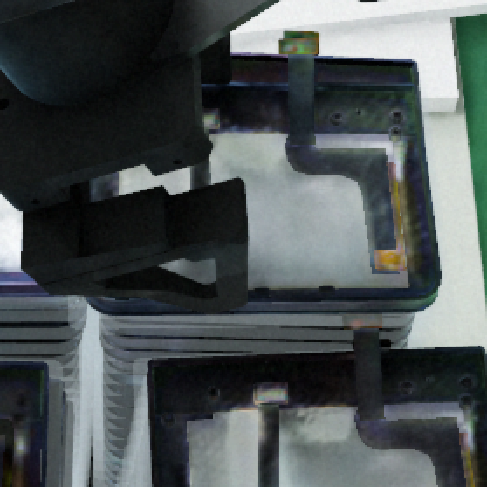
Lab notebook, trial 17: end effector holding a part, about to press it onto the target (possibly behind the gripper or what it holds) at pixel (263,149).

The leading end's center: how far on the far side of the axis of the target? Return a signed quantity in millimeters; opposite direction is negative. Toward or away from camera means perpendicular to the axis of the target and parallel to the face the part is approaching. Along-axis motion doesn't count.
-33.7
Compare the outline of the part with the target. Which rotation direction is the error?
Counterclockwise
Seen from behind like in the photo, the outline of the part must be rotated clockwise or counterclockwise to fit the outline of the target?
clockwise
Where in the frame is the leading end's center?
(256, 201)
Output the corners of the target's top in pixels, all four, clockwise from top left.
(99, 44), (418, 58), (437, 260), (94, 249)
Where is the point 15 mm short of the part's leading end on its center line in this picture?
(259, 177)
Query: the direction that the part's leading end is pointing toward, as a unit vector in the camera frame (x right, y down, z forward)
[-0.09, 0.49, 0.87]
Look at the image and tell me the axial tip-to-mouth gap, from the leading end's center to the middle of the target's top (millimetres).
15.1
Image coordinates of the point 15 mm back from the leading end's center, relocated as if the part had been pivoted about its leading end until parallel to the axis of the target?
(260, 176)
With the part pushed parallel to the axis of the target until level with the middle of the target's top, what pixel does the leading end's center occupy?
(252, 225)
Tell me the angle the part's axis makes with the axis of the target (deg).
1
